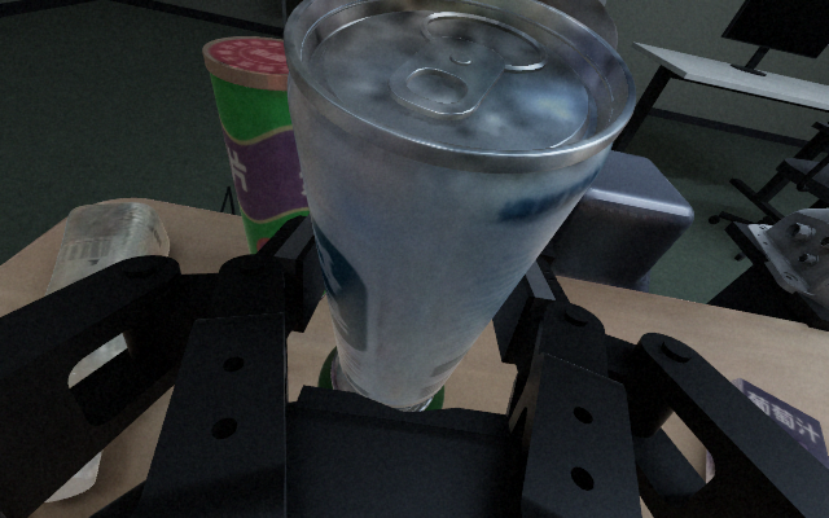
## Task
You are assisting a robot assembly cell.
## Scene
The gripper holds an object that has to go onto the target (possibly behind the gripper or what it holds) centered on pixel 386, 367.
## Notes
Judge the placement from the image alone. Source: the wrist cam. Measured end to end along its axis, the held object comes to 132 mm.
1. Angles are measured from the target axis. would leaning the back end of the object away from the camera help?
yes
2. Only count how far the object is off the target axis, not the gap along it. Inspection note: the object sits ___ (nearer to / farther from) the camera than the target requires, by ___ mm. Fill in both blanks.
Farther from, 2.3 mm
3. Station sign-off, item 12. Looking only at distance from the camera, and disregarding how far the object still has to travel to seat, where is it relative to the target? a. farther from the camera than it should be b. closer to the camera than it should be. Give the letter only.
a
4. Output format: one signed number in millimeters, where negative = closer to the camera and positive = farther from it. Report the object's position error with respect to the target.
2.3
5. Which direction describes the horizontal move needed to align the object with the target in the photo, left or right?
Left
